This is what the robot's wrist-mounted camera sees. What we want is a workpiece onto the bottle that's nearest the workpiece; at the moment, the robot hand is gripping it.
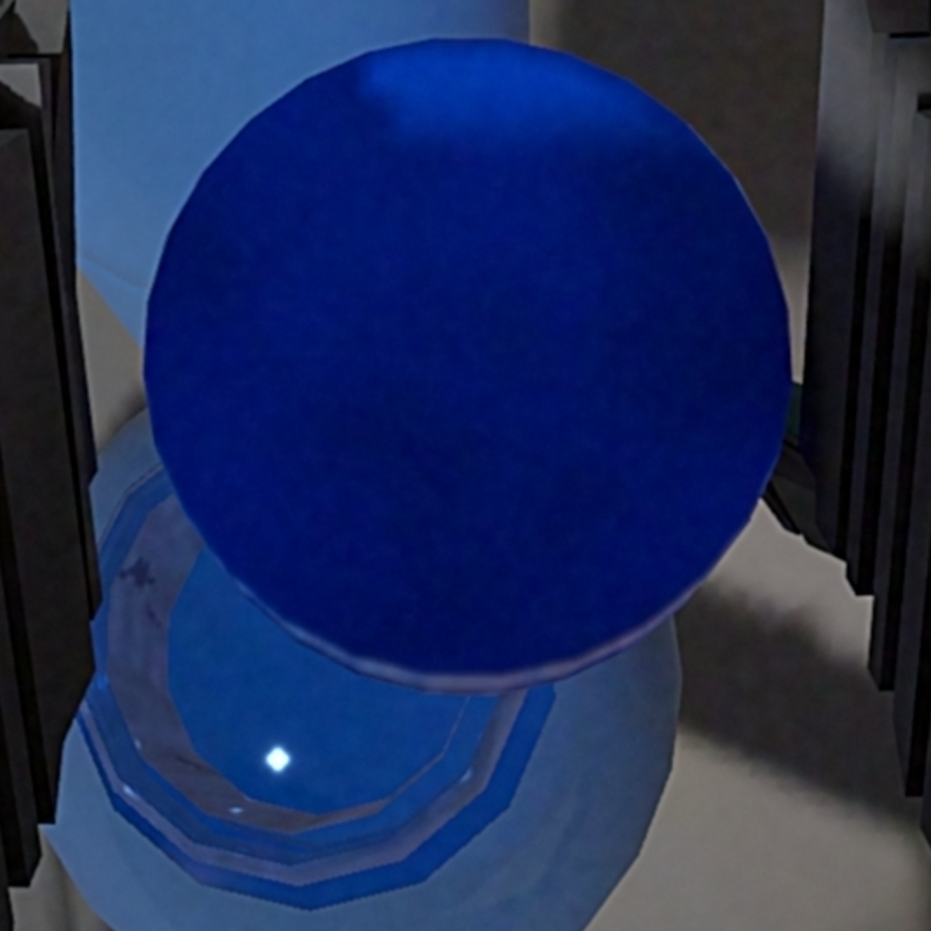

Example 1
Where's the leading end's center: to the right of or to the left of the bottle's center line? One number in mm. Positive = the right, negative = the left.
+9.6
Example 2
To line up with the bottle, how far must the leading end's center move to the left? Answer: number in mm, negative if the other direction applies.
+9.6
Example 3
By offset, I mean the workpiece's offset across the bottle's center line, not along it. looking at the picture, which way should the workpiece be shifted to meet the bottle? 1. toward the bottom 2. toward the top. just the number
1
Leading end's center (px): (464, 389)
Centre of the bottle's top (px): (292, 630)
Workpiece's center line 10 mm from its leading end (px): (465, 348)
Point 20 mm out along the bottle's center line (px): (257, 608)
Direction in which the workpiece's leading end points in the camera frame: [0.04, 0.31, 0.95]
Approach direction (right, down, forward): [0.03, 0.30, 0.95]
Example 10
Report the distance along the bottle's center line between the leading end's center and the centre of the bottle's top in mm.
Unclear from nearly end-on: roughly 9 to 20 mm. A side view would settle it.
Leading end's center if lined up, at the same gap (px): (267, 614)
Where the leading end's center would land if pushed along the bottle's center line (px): (461, 435)
